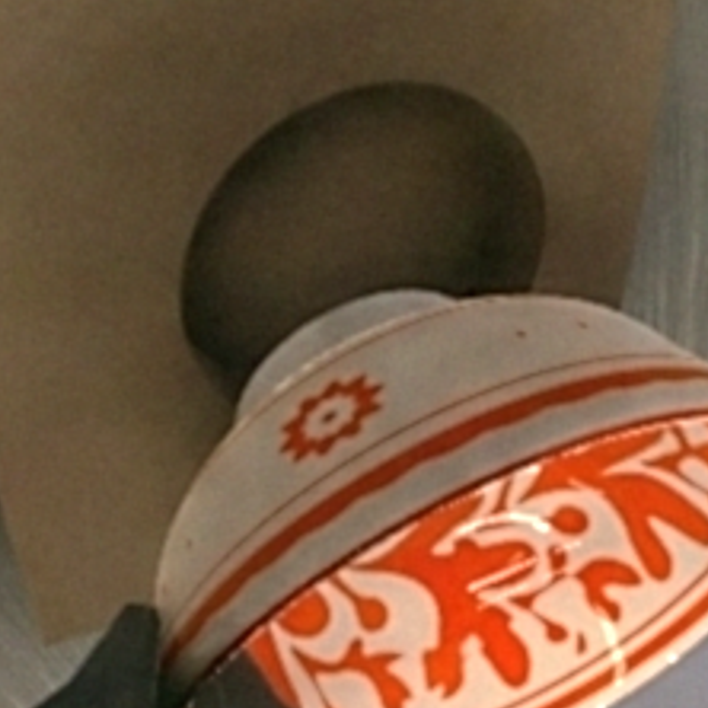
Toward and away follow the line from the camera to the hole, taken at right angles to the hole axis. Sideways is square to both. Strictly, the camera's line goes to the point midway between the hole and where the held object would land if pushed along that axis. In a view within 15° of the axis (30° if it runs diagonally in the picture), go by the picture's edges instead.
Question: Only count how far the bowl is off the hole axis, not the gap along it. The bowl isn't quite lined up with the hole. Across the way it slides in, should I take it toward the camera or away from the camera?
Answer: toward
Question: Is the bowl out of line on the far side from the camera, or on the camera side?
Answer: On the far side from the camera, 16 mm.
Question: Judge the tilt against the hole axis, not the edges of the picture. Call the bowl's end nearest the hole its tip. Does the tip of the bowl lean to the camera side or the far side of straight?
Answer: It leans to the camera side, by 8.5°.
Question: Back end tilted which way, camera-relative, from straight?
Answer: Away from the camera.
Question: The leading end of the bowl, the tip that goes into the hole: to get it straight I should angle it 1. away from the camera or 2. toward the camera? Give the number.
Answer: 1
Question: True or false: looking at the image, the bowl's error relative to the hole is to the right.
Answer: False
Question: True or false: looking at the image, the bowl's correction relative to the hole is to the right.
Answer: True
